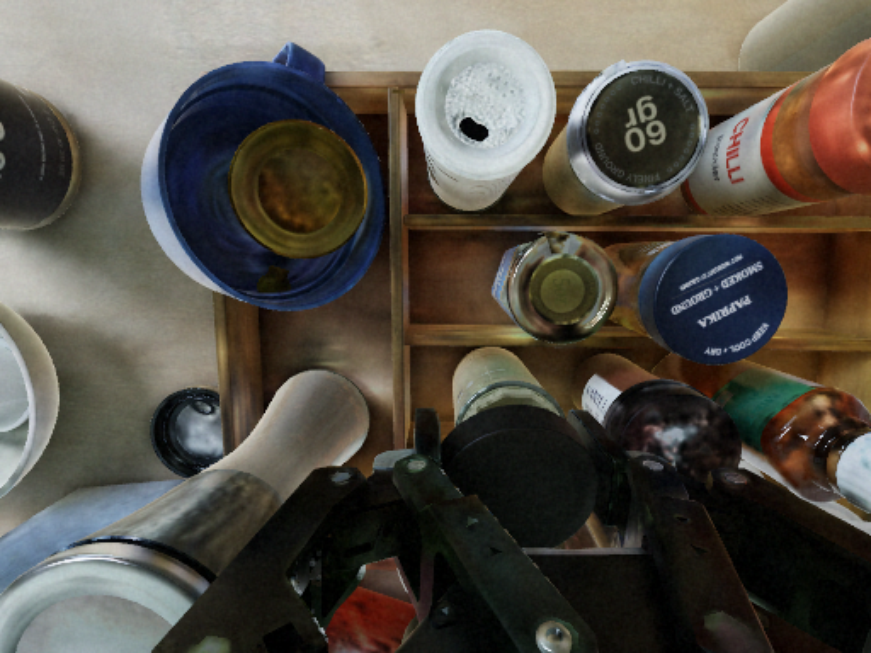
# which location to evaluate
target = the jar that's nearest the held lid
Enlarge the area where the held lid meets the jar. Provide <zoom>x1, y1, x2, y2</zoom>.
<zoom>280, 293, 640, 653</zoom>
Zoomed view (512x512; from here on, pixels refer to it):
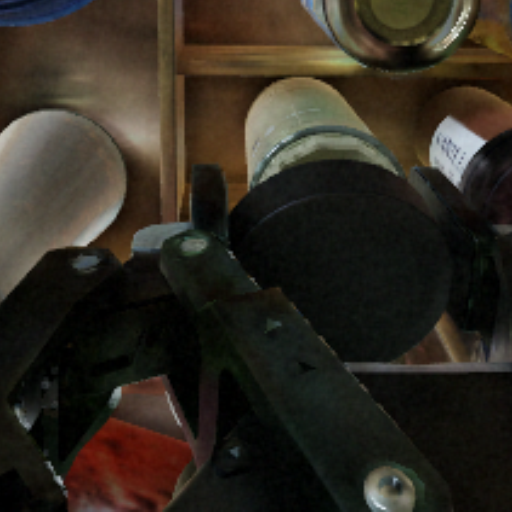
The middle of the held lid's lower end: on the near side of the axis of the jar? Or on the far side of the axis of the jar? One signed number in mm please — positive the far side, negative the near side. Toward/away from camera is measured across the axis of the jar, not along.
-8.6
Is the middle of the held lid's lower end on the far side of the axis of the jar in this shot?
no
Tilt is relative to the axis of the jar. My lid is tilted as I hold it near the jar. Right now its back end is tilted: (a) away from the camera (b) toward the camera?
a
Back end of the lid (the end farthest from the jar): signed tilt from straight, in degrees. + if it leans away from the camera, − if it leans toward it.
15°
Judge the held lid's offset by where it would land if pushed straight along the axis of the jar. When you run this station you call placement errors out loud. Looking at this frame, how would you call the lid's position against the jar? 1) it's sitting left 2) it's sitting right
1
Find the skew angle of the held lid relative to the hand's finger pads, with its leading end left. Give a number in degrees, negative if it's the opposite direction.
0
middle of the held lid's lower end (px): (326, 254)
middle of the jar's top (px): (333, 217)
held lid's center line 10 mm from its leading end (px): (335, 285)
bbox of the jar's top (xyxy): [257, 143, 411, 289]
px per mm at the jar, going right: 3.6
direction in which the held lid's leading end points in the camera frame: [-0.06, -0.37, 0.93]
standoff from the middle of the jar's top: 37.9 mm
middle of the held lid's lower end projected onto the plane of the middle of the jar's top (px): (307, 195)
